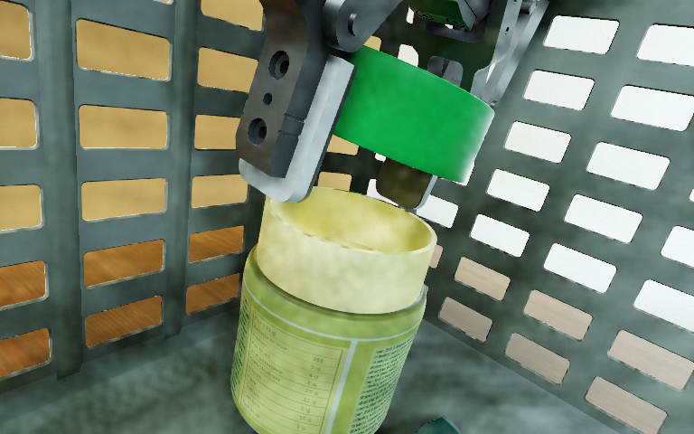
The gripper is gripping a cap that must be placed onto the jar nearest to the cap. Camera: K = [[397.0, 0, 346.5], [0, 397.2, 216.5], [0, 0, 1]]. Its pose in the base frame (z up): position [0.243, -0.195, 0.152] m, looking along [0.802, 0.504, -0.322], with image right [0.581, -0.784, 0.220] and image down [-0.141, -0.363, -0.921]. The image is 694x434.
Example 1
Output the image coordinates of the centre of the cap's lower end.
[368, 140]
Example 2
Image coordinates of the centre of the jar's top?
[352, 214]
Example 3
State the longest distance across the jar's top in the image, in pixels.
176 px
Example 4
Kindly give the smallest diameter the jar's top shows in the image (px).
56 px
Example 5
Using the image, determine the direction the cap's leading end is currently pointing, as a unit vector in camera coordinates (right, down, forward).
[-0.38, 0.89, 0.25]
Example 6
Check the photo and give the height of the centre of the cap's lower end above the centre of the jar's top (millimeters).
26.6 mm
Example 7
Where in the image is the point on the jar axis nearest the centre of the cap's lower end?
[370, 141]
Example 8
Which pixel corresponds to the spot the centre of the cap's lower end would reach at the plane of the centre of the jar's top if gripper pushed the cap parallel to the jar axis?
[350, 214]
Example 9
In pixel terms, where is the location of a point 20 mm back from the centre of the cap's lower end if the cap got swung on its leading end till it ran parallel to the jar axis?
[383, 78]
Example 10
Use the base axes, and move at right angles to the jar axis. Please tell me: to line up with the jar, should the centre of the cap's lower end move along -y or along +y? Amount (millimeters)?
-y, 0.6 mm
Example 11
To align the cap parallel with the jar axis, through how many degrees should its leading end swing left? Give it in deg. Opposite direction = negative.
-9
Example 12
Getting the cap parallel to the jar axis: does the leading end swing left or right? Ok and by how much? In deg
Right, 9 deg
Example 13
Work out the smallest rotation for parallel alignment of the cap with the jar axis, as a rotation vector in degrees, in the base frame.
[-6, -8, 0]
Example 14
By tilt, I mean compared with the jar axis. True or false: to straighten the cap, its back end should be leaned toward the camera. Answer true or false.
true
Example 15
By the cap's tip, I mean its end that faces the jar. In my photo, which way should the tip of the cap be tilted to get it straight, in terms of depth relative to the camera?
Away from the camera
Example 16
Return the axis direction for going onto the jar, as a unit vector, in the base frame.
[0.00, 0.00, -1.00]
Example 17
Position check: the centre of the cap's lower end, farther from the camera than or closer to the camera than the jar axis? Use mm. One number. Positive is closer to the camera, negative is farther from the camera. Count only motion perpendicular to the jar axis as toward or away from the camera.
0.0
